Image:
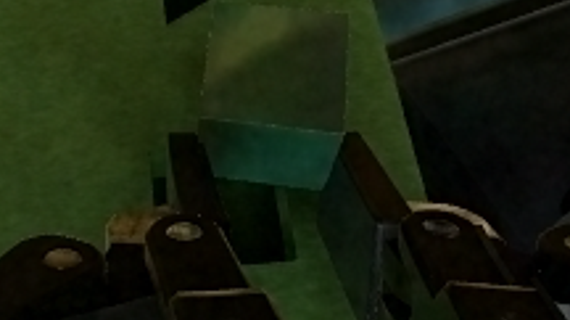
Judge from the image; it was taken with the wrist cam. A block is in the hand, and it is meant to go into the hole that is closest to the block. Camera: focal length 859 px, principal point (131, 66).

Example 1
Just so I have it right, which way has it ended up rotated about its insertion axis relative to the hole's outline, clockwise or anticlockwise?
Clockwise
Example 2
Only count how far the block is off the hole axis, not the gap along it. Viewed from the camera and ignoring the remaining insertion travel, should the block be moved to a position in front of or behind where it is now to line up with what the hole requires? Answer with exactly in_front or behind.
in_front
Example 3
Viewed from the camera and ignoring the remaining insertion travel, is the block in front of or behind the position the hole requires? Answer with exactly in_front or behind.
behind
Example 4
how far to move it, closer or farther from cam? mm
closer, 13.2 mm
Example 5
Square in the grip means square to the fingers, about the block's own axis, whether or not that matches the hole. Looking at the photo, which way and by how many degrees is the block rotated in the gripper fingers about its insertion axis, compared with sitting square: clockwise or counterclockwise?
clockwise, 10°
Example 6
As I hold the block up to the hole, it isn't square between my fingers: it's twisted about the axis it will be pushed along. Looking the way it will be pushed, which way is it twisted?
Clockwise
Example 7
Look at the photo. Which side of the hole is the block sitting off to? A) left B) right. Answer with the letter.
B
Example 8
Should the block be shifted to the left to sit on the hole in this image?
Yes
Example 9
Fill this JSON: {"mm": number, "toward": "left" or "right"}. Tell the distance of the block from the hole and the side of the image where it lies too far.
{"mm": 7.6, "toward": "right"}
